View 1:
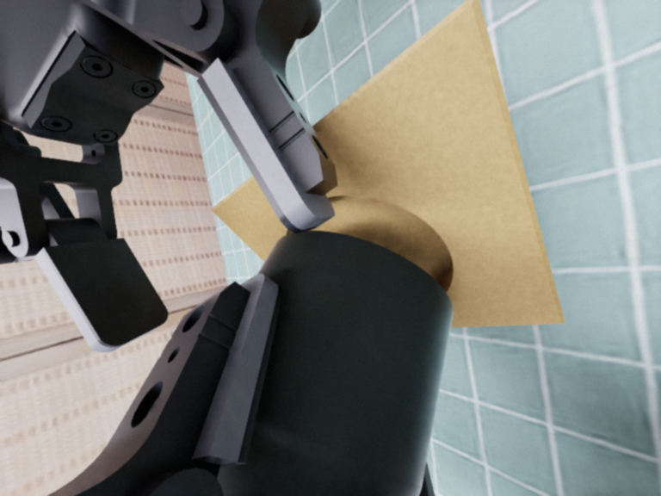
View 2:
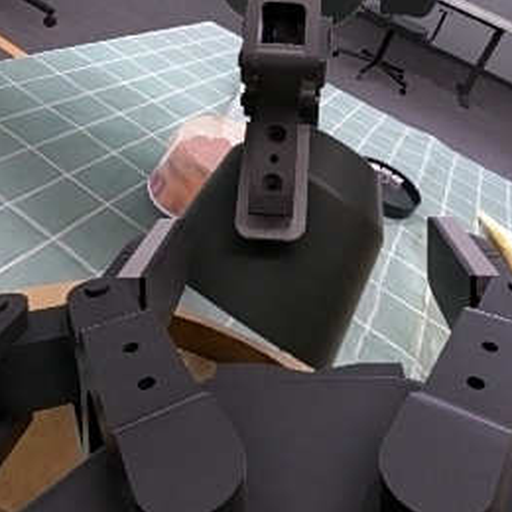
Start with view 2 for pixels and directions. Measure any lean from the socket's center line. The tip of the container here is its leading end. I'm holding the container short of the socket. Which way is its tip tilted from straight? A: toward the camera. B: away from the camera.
A
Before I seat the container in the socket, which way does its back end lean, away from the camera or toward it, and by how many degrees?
Away from the camera, by 5 degrees.
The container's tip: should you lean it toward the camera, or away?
away
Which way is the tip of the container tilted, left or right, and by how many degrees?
Left, 9 degrees
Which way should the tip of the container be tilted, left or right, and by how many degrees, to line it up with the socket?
Right, 9 degrees
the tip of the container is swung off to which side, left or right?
left
